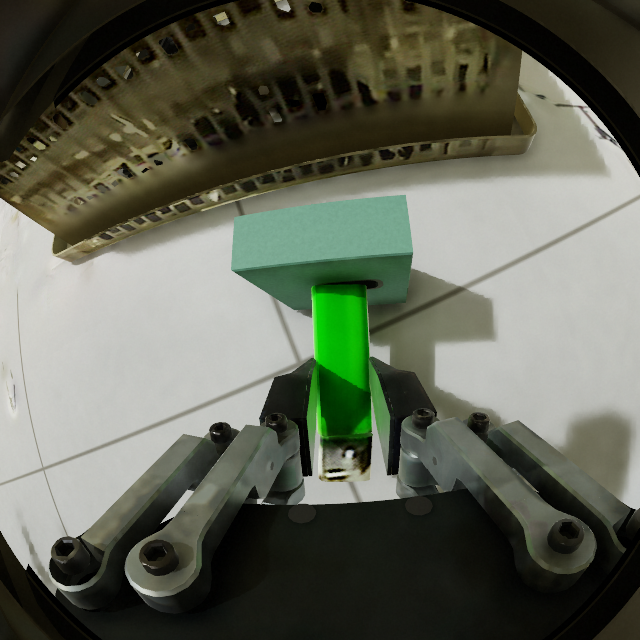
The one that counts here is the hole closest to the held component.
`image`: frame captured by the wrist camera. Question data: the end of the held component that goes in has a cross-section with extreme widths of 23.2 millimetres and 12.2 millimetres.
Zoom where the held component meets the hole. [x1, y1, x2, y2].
[210, 260, 480, 530]
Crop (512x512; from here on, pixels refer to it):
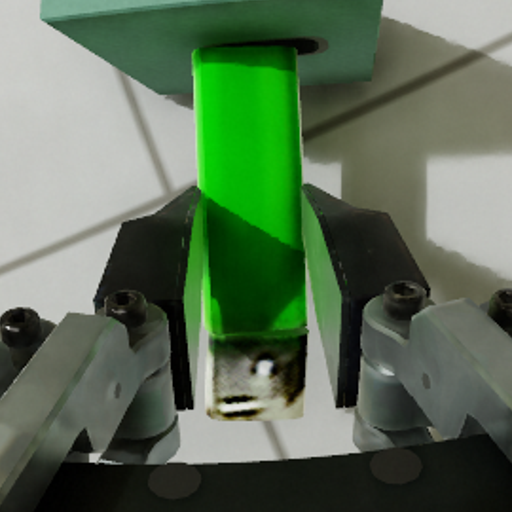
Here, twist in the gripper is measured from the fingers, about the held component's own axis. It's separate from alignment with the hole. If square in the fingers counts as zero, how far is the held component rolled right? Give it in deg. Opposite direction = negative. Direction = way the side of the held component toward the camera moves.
8
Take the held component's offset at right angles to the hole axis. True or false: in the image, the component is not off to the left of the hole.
False
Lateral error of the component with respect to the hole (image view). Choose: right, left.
Left
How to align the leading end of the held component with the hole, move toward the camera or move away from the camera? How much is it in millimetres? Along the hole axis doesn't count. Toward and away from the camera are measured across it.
away, 6 mm
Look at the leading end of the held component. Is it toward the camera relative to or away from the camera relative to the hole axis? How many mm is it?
toward, 6 mm
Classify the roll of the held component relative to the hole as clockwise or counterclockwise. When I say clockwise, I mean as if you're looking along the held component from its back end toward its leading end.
clockwise
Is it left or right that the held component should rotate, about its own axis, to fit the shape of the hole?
left
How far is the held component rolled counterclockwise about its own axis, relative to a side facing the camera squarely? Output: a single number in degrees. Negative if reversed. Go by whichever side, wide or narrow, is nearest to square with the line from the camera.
-9
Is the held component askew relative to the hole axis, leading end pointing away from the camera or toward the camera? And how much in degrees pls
toward, 6°
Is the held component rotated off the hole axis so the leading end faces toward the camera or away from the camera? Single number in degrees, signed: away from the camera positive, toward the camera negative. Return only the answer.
-6
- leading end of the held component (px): (244, 51)
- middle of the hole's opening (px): (265, 49)
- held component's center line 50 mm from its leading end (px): (251, 275)
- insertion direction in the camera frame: [-0.02, -0.99, 0.17]
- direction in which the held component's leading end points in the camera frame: [-0.03, -1.00, 0.07]
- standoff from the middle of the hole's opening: 2 mm
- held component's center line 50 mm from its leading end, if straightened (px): (251, 278)
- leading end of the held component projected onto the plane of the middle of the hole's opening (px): (244, 42)
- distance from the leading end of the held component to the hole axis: 8 mm
